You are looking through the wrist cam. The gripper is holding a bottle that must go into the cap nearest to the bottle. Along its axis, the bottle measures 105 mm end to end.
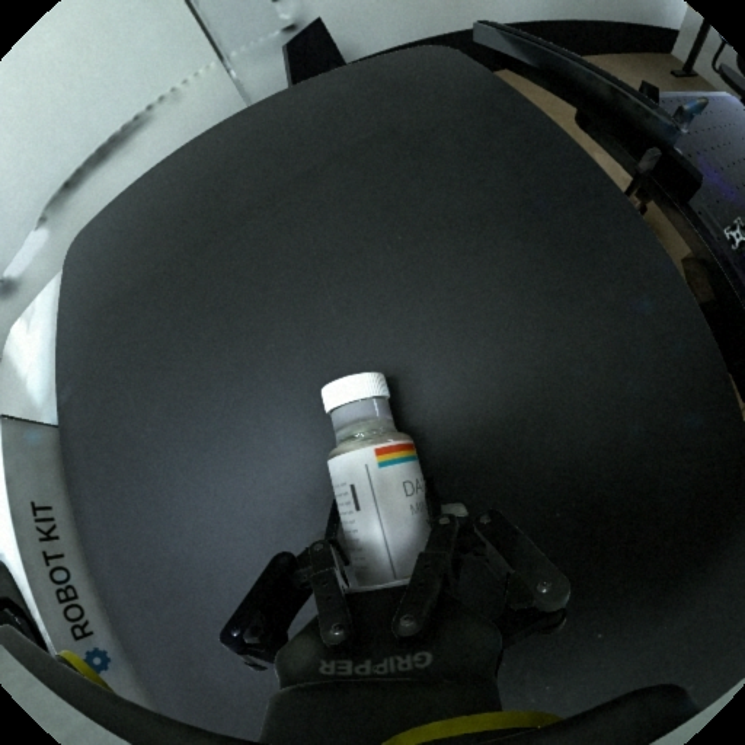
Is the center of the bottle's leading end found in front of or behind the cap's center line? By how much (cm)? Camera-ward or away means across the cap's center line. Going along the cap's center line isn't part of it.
Unclear from this view: probably between 1.00 cm in front and 1.30 cm behind. A closer look or another angle would help.
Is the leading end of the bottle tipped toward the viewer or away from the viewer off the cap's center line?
away
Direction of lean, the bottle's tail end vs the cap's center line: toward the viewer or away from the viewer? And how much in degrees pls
toward, 6.5 deg
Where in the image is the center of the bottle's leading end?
(359, 409)
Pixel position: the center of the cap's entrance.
(358, 405)
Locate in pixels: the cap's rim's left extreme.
(330, 412)
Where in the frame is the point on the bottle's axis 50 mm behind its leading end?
(380, 491)
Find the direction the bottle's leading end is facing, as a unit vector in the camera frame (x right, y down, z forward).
[-0.24, -0.90, 0.35]
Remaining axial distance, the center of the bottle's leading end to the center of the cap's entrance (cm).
0.30 cm
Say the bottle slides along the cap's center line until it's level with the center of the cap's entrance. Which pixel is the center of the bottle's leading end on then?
(358, 404)
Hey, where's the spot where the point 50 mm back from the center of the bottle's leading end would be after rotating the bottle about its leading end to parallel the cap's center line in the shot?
(381, 491)
